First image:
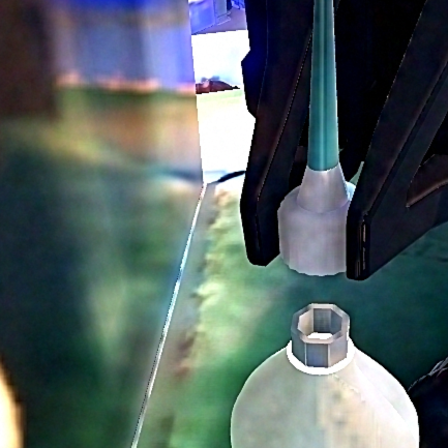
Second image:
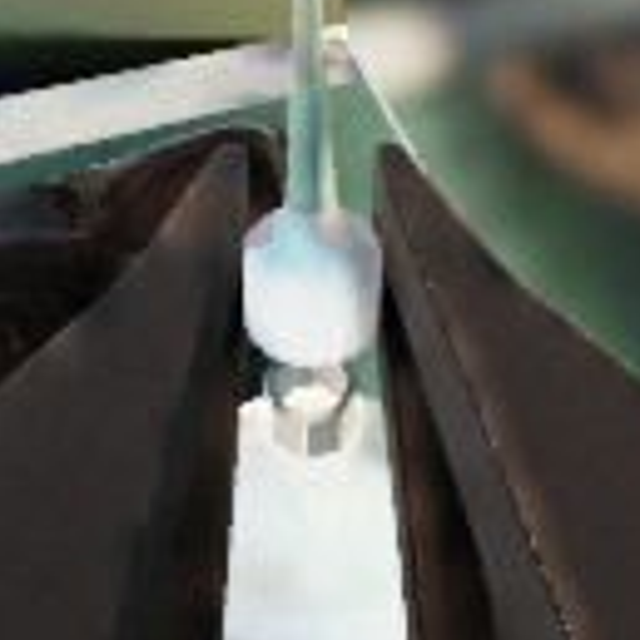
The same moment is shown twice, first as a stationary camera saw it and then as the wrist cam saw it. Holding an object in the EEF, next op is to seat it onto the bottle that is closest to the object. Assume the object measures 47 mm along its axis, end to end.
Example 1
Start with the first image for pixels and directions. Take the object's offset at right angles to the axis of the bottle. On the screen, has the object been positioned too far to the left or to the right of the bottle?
It has been positioned too far to the right.
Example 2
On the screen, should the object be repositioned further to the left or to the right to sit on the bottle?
It should be repositioned further to the left.
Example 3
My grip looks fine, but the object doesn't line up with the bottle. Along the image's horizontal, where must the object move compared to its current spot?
To the left of it.
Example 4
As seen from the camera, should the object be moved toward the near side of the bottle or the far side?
near
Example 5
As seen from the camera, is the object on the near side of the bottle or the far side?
far
